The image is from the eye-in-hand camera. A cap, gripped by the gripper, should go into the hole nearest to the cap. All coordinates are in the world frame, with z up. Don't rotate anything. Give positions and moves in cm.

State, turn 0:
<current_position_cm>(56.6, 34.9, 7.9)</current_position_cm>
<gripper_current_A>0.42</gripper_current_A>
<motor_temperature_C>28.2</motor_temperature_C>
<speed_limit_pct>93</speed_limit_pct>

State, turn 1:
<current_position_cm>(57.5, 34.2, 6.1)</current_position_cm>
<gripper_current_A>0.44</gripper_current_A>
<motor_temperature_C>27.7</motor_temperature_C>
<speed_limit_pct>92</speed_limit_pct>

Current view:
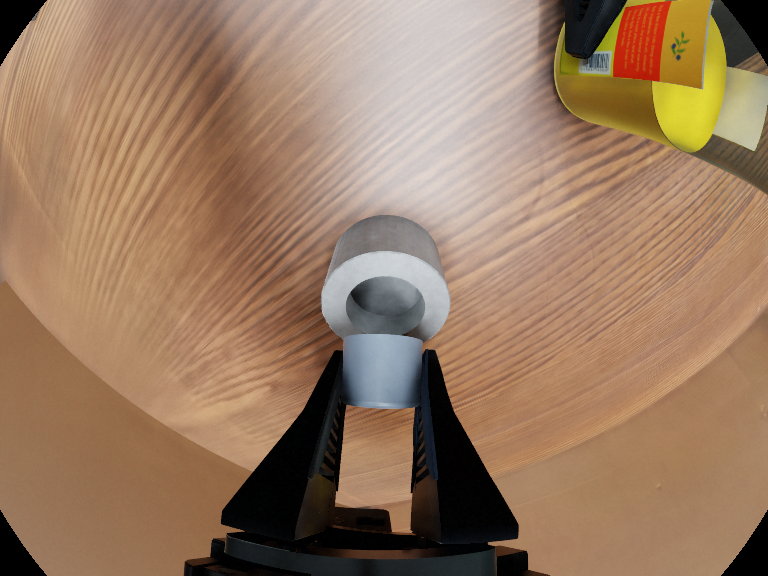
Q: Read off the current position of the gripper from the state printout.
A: (57.5, 34.2, 6.1)
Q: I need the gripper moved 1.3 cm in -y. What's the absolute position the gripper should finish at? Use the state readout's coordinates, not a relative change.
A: (57.5, 32.9, 6.1)
